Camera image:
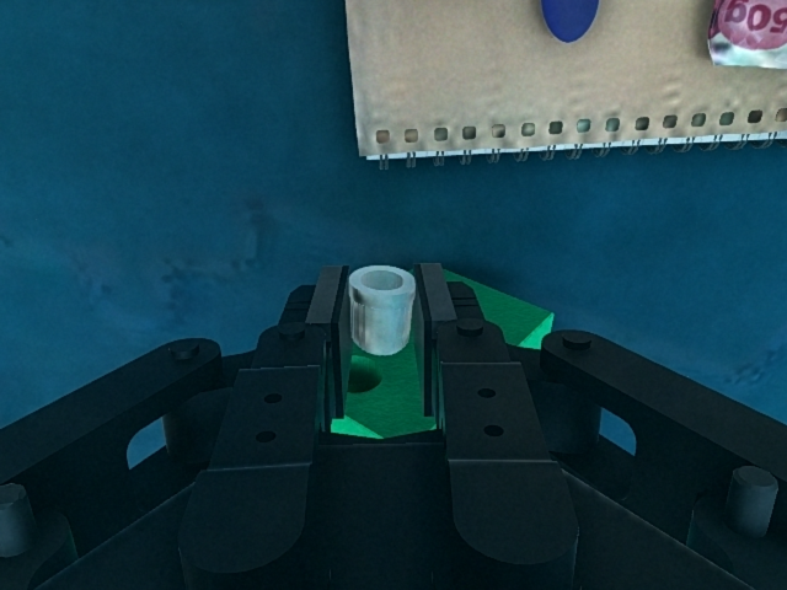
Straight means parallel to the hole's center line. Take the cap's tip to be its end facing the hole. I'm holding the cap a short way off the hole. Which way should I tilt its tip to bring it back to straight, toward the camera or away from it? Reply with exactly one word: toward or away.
away
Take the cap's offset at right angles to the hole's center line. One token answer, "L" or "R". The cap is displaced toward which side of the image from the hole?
R
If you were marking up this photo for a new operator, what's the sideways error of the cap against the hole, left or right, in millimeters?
Right, 6.8 mm
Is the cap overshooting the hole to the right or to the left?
right
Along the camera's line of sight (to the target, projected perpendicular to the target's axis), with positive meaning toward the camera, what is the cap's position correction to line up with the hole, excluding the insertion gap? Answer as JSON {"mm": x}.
{"mm": -8.8}
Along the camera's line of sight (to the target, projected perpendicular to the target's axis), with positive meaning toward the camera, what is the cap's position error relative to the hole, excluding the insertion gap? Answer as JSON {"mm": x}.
{"mm": 8.8}
